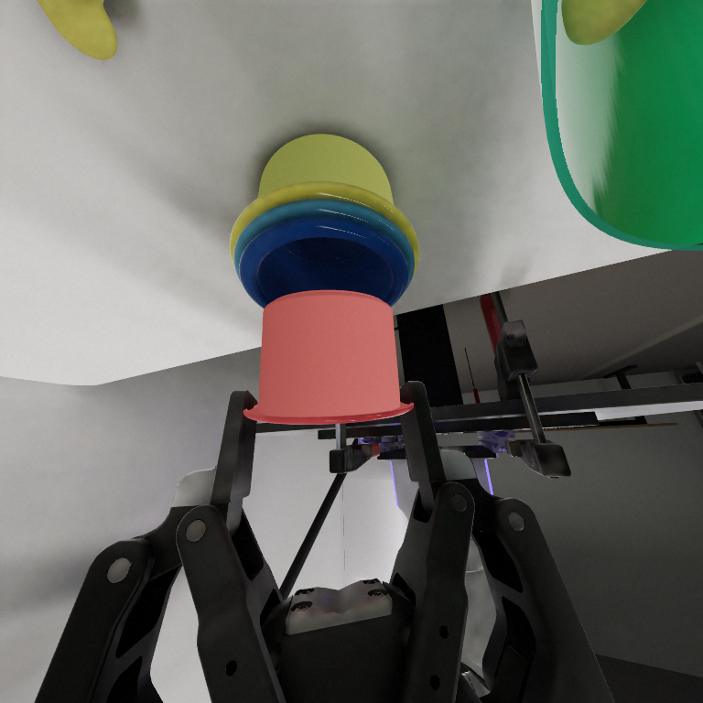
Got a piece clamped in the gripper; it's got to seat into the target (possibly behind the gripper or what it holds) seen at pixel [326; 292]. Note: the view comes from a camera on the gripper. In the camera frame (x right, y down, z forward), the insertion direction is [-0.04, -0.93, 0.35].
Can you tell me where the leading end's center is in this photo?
[329, 310]

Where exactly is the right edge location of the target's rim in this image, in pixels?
[393, 293]

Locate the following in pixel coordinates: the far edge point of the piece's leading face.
[329, 323]

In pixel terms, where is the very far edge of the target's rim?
[327, 323]

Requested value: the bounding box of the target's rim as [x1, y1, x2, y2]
[254, 238, 394, 323]

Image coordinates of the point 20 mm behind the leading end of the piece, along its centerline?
[330, 354]

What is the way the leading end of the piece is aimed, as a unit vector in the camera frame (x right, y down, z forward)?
[-0.03, -0.99, 0.11]

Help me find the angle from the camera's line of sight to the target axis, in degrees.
55

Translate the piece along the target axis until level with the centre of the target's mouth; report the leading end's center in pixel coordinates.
[329, 293]

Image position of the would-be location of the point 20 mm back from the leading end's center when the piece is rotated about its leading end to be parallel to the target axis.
[329, 351]

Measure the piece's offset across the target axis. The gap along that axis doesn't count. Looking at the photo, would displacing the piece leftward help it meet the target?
Yes

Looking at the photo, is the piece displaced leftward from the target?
No

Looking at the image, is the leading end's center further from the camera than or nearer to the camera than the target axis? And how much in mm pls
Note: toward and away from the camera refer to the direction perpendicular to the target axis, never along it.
0.8 mm further

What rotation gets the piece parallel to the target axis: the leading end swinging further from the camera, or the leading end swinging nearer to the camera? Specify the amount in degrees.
14° further

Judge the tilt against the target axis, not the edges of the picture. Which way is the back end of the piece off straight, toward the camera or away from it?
Away from the camera, by 14°.

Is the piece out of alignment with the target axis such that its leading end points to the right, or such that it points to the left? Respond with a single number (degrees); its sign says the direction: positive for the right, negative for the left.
0
